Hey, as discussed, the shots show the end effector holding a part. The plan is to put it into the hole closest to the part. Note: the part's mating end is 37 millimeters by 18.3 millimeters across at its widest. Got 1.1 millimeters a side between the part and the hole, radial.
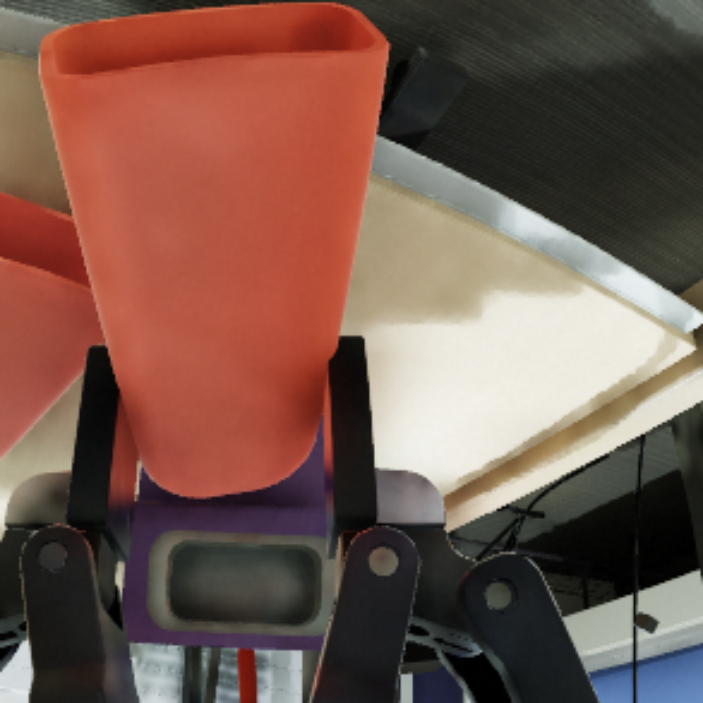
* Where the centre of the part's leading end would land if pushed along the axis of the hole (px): x=225, y=482

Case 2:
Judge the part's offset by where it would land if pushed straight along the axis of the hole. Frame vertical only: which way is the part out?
Toward the top

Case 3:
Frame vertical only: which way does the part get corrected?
Toward the bottom
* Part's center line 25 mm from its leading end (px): x=223, y=401

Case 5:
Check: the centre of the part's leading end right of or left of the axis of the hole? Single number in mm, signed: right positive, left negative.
-4.6

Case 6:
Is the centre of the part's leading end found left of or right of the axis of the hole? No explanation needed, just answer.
Left

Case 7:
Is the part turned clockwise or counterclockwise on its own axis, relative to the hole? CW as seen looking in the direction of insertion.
Counterclockwise

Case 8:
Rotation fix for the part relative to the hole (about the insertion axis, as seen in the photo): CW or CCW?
CW

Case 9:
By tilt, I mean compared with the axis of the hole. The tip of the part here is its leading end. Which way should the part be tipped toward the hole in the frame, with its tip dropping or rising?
rising
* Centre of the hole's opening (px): x=244, y=583

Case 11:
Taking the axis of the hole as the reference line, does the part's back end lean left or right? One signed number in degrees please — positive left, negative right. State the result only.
1

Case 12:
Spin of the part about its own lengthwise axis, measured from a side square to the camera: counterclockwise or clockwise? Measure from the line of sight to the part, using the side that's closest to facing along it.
Counterclockwise

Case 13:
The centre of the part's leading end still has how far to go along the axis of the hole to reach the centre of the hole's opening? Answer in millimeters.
Unclear from nearly end-on: probably 7 to 26 mm. A side view would help.

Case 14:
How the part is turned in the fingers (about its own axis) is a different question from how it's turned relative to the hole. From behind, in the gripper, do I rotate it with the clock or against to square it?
with

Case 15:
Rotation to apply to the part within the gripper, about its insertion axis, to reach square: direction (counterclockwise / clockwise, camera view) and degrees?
clockwise, 11°
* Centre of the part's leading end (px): x=225, y=469
